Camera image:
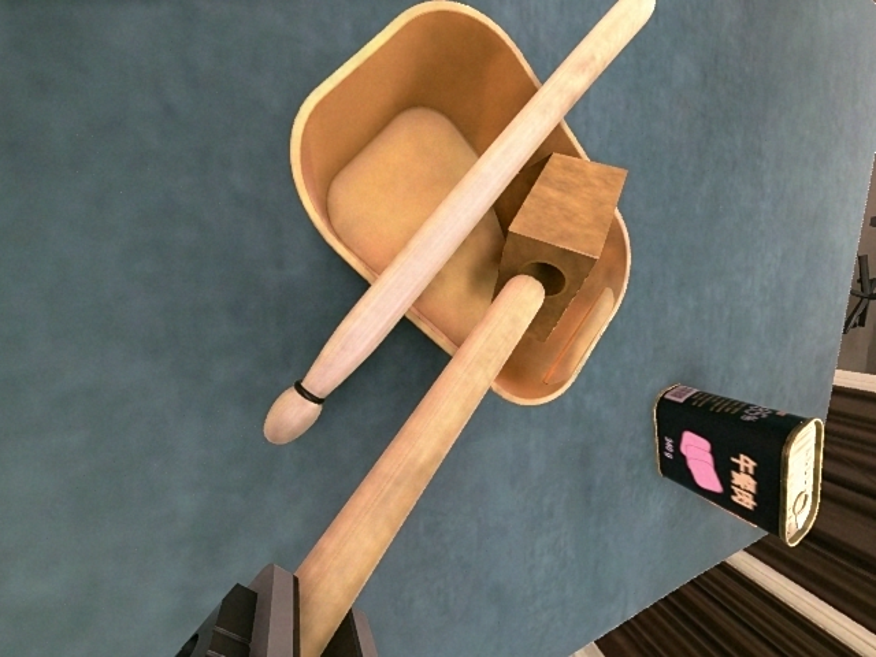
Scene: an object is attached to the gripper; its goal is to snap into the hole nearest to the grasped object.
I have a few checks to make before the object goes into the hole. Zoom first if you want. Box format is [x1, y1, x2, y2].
[470, 250, 640, 420]
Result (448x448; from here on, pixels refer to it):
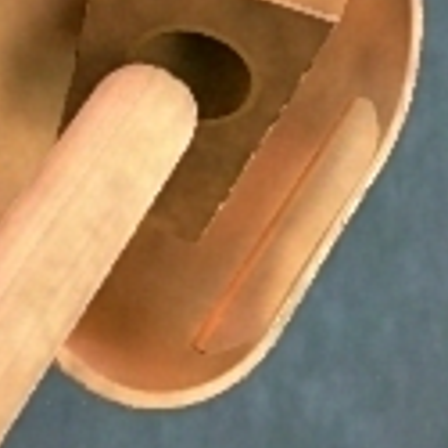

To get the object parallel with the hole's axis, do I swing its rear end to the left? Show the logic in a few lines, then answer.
Leading end at [155, 95]
30 mm back along its center line: [57, 241]
If it were straight, that would be at [82, 254]
The difference has a component of 28.2 px to the left
At about 7.7 px/mm, that's 28.2 / 7.7 = 3.7 mm
Its rear end leans asin(3.7 / 30) = 7° that way, so its leading end points to the right
Answer: No

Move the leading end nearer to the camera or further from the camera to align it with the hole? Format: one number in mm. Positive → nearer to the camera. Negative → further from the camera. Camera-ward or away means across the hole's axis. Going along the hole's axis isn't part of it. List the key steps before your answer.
Leading end at [155, 95], hole at [189, 78]
Gap along the axis ≈ 3.0 mm
Pushed straight in, it lands at [162, 81]
Its miss has a component of 12.9 px further from the camera
Scale that way ≈ 4.82 px/mm
Offset = 12.9 / 4.82 = 2.7 mm
Answer: 2.7
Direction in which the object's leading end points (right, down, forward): [0.57, -0.70, 0.42]
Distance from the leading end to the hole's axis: 4.3 mm
